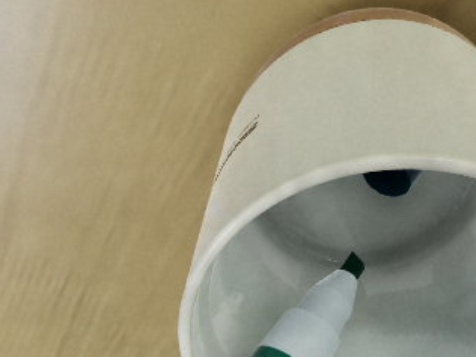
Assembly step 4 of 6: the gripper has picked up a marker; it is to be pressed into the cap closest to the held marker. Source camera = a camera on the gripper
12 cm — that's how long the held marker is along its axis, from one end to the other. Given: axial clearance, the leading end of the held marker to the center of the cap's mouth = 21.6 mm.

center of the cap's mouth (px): (385, 177)
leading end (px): (357, 255)
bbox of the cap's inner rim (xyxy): [363, 157, 409, 195]
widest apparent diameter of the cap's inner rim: 50 px
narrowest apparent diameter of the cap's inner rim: 34 px
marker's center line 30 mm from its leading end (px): (297, 343)
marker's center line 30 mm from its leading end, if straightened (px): (300, 343)
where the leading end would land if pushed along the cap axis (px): (395, 197)
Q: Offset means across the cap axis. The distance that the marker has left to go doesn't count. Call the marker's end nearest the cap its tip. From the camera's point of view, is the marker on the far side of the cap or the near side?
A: The far side
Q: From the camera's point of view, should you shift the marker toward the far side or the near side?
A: The near side
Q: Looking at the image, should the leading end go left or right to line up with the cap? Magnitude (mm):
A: left, 5.0 mm
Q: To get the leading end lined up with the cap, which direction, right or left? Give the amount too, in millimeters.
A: left, 5.0 mm
